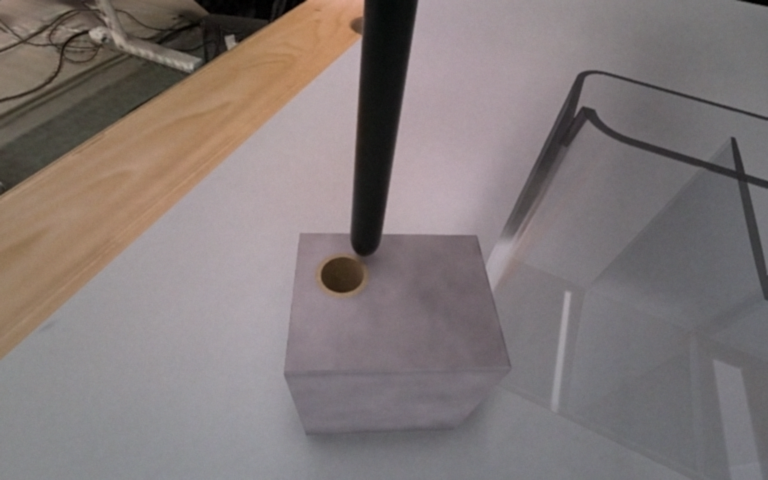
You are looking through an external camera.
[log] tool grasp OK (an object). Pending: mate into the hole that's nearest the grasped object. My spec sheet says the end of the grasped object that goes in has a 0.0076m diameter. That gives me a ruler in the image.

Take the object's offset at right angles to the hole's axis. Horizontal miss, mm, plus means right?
5.2 mm
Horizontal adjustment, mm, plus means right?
-5.2 mm
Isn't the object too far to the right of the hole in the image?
Yes
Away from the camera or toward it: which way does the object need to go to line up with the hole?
toward
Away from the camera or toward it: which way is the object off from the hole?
away
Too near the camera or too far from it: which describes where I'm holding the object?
Too far from it.
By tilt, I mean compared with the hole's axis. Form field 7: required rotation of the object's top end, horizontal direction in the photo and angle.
Left, 2°
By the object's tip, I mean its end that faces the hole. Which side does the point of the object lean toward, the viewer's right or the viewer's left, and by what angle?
The viewer's left, 2°
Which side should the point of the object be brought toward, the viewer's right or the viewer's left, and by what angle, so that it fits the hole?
The viewer's right, 2°
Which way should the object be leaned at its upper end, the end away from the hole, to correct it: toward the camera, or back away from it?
Toward the camera
